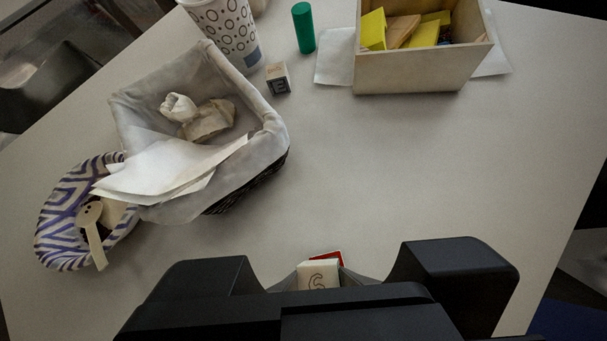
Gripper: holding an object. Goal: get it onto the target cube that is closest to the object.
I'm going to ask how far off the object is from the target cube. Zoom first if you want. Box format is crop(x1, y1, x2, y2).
crop(280, 220, 390, 330)
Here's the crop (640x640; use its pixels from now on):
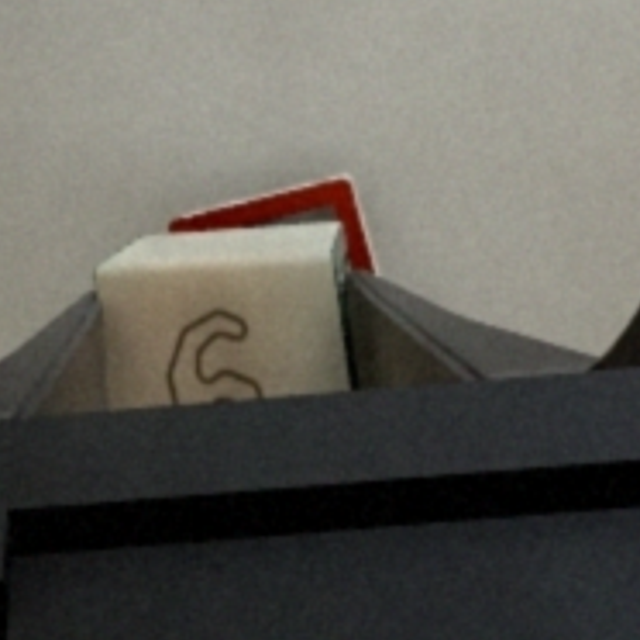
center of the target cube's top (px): (282, 302)
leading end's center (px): (254, 339)
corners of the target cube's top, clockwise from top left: (165, 221), (349, 175), (410, 391), (212, 438)
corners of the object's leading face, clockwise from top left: (143, 234), (343, 219), (377, 454), (163, 463)
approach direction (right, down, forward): [0.18, 0.36, 0.91]
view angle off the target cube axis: 7°
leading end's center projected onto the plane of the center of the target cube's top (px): (259, 331)
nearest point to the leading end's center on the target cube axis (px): (278, 309)
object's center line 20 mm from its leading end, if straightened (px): (240, 362)

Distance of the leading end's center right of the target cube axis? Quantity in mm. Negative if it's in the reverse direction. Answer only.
-3.6

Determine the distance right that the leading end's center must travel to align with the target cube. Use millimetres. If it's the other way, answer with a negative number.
3.6

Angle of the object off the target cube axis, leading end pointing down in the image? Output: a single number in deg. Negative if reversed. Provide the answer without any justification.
-4

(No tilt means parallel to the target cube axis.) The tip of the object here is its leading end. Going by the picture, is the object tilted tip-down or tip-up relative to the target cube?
tip-up

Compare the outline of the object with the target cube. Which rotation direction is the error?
Clockwise

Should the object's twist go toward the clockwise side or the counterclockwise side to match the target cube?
counterclockwise

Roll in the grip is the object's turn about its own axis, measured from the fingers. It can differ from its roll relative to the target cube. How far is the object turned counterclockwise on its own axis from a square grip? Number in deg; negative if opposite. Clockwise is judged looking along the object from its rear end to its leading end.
1

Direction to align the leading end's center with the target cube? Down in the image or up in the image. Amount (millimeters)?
up, 3.9 mm

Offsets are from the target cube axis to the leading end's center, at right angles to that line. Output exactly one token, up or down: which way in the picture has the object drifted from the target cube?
down
